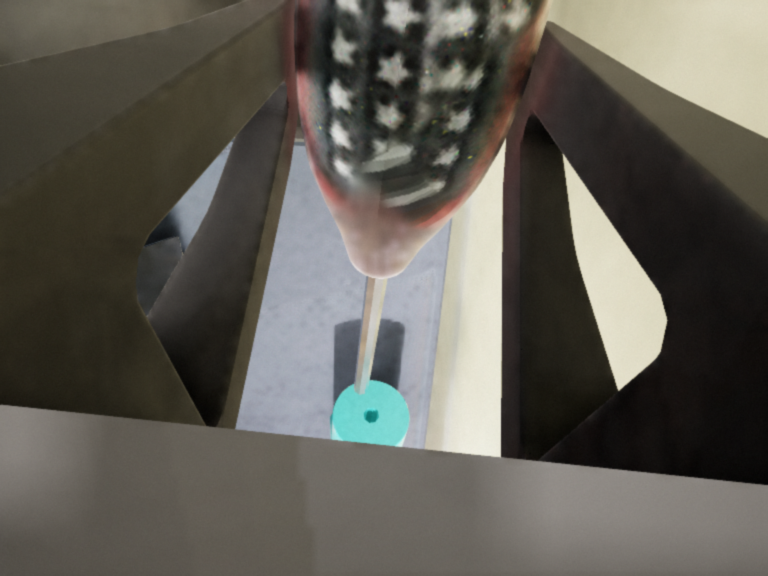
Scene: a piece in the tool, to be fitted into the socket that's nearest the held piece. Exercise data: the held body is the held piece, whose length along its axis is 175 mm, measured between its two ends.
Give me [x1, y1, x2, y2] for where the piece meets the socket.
[310, 340, 420, 450]
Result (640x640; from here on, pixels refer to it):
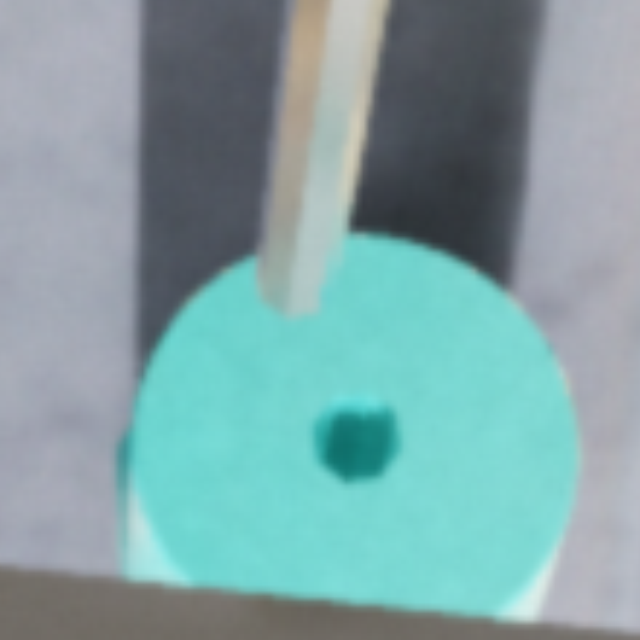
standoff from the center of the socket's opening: 26.8 mm
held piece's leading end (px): (295,284)
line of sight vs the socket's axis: 22°
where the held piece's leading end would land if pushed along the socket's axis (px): (275,448)
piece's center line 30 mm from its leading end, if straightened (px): (323,53)
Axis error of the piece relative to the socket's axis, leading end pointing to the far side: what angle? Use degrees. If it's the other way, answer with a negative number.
4
